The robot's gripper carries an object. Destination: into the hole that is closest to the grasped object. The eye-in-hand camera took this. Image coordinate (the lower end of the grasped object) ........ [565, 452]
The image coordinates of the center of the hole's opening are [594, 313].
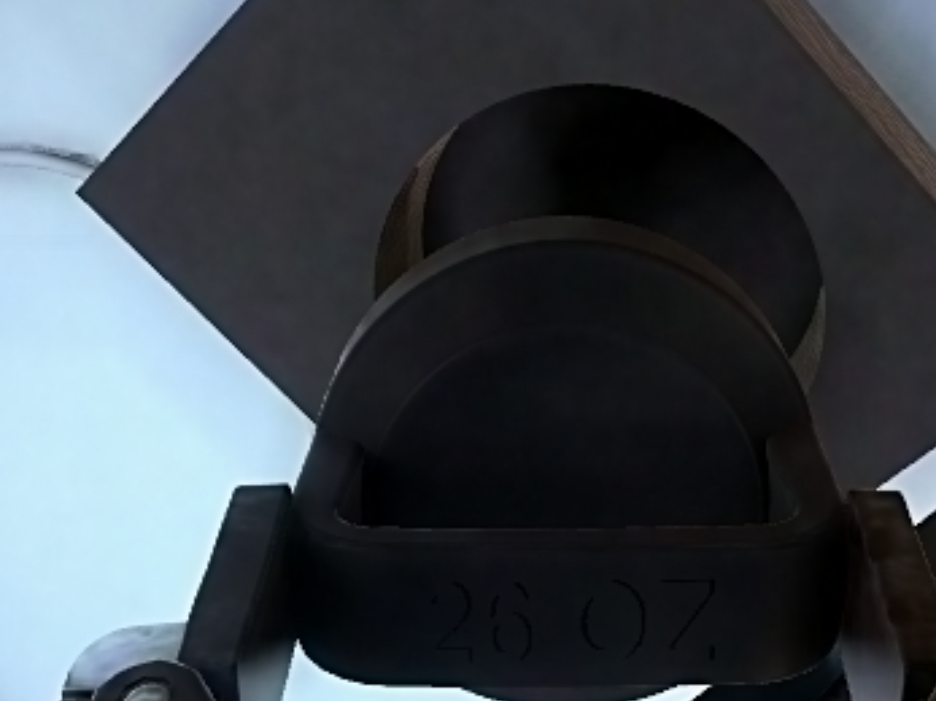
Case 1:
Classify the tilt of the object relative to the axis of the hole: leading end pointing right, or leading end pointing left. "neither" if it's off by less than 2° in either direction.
left
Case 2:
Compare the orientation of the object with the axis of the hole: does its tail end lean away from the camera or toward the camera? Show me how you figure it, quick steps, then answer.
Leading end at [565, 452]
50 mm back along its center line: [568, 598]
If it were straight, that would be at [500, 624]
The difference has a component of 45.4 px toward the camera
At about 6.62 px/mm, that's 45.4 / 6.62 = 6.9 mm
Its tail end leans asin(6.9 / 50) = 8° that way, so its leading end points away from the camera
Answer: toward
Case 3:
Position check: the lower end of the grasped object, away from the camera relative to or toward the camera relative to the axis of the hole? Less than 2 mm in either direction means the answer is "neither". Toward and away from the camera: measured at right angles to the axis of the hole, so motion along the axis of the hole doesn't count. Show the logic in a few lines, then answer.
Leading end at [565, 452], hole at [594, 313]
Gap along the axis ≈ 31.3 mm
Pushed straight in, it lands at [594, 375]
Its miss has a component of 57.6 px away from the camera
Scale that way ≈ 5.2 px/mm
Offset = 57.6 / 5.2 = 11.1 mm
Answer: away
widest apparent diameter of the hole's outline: 456 px
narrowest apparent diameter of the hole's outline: 422 px
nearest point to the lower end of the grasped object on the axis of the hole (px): [565, 384]
